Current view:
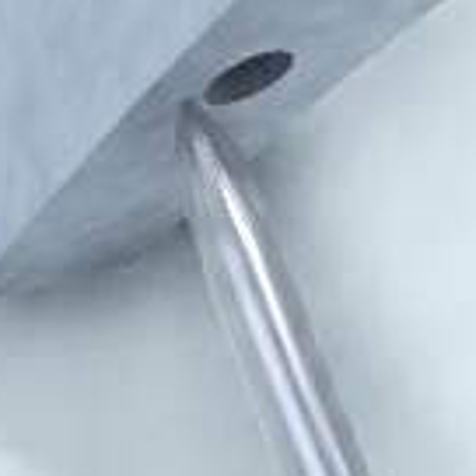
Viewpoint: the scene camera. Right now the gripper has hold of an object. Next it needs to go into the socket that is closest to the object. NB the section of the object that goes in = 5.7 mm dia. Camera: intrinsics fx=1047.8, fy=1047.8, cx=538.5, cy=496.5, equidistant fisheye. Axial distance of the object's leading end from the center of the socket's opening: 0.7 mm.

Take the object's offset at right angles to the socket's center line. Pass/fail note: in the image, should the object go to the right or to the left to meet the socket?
To the right
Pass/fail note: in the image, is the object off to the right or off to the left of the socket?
Off to the left
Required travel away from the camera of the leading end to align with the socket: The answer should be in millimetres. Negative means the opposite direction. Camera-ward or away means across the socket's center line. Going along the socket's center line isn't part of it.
2.8
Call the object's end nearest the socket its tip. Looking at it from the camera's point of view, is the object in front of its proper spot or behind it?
front
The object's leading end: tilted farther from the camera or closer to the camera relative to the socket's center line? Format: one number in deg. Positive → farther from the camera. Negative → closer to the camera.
5
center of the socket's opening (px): [248, 78]
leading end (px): [186, 103]
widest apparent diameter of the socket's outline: 101 px
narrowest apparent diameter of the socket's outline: 36 px
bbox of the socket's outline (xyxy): [202, 50, 294, 105]
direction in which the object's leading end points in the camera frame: [-0.38, -0.92, -0.01]
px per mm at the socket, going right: 13.3
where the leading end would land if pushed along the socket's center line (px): [183, 95]
